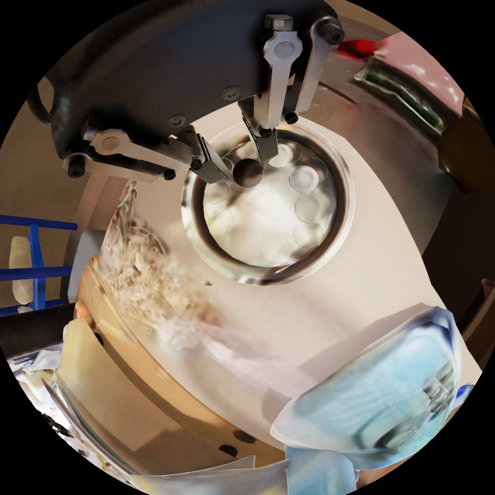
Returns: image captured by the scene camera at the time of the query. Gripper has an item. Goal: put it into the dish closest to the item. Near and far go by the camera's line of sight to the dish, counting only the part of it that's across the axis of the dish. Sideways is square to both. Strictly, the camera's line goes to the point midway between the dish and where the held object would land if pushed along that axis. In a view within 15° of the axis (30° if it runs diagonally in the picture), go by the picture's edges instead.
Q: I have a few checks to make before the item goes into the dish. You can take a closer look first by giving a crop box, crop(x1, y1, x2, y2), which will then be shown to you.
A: crop(100, 10, 390, 300)
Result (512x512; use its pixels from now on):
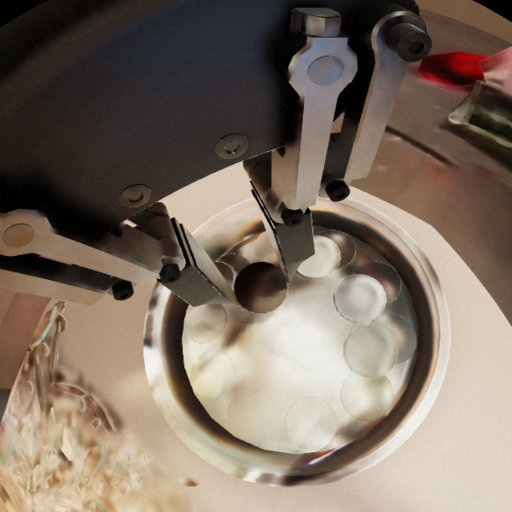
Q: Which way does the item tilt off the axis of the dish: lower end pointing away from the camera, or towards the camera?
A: away
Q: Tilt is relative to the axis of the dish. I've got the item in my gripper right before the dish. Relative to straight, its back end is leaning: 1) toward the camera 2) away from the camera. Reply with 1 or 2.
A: 1
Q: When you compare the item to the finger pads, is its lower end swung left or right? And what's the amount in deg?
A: Can't tell exactly from this view: probably between 42 deg left and 12 deg right. A closer look or another angle would help.
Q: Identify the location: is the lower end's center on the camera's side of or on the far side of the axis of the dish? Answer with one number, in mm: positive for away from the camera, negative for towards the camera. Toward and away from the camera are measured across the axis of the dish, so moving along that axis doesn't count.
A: 18.0
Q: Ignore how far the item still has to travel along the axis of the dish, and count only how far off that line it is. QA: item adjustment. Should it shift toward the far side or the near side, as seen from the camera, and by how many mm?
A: Near side, 18.0 mm
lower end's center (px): (260, 287)
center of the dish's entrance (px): (285, 318)
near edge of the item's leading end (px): (274, 310)
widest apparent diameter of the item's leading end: 54 px
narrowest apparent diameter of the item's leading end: 51 px
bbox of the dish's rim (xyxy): [151, 197, 438, 475]
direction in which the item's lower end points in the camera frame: [0.15, -0.14, 0.98]
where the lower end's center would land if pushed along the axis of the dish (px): (262, 290)
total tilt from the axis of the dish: 10 deg
